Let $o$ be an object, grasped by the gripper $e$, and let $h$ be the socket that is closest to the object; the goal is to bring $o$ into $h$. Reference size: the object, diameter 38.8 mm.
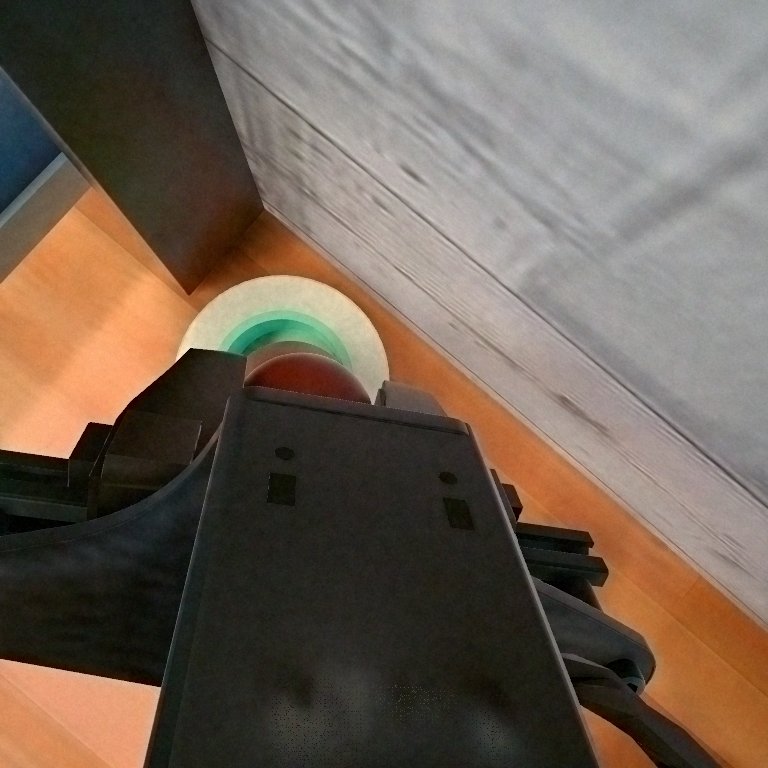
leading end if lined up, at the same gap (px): x=275, y=376
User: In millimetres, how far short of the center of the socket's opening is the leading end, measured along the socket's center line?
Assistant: Unclear from nearly end-on: probably 7 to 30 mm. A side view would help.
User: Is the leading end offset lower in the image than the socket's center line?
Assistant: yes
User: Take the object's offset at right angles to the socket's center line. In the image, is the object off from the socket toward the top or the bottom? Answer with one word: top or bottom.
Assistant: bottom
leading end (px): x=290, y=406
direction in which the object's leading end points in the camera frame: [-0.18, -0.04, 0.98]
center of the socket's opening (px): x=282, y=381
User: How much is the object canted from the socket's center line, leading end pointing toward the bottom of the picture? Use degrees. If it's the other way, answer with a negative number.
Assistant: -6
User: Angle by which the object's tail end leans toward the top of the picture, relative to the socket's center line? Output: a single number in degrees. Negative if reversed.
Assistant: -6
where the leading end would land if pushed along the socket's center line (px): x=296, y=408
